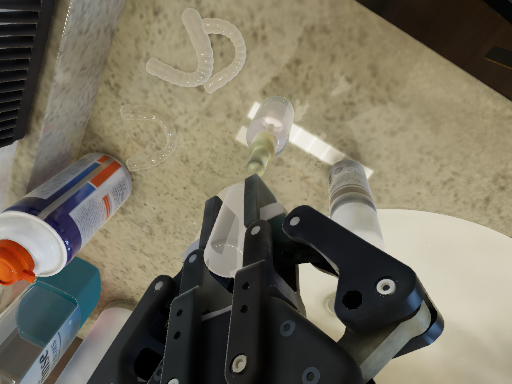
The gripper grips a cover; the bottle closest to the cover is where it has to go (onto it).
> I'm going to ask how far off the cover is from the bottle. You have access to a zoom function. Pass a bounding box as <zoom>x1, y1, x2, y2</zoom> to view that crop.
<zoom>210, 150, 330, 270</zoom>
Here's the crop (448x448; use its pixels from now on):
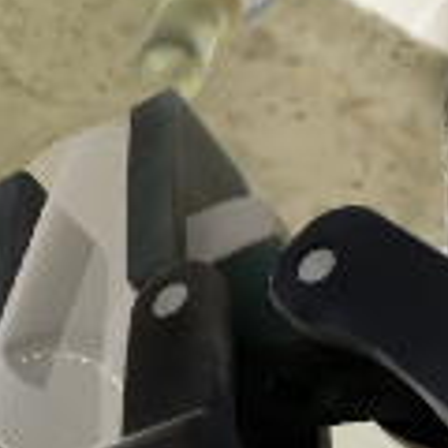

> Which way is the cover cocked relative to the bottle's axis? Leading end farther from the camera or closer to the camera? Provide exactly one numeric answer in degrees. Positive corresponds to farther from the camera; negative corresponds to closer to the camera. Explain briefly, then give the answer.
If it were straight, the cover would be seen about 31° from end-on
It's seen about 30° from end-on
Its back end leans 31 - 30 = 1° closer to the camera, so its leading end points farther from the camera
=> 1

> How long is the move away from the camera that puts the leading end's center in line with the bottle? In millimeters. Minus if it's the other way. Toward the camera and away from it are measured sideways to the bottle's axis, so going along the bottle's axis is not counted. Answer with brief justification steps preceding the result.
Leading end at [129, 182], bottle at [168, 73]
Gap along the axis ≈ 31.7 mm
Pushed straight on, it lands at [161, 90]
Its miss has a component of 18.6 px farther from the camera
Scale that way ≈ 5.39 px/mm
Offset = 18.6 / 5.39 = 3.5 mm
=> -3.5

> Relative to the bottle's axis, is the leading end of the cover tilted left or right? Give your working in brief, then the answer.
Leading end at [129, 182]
50 mm back along its center line: [72, 393]
If it were straight, that would be at [55, 395]
The difference has a component of 15.4 px right
At about 8.75 px/mm, that's 15.4 / 8.75 = 1.8 mm
Its back end leans asin(1.8 / 50) = 2° that way, so its leading end points left
=> left

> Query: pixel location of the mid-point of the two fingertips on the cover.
[118, 184]

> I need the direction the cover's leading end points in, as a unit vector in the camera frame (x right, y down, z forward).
[0.10, -0.46, 0.88]

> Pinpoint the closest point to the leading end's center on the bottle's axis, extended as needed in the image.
[136, 163]
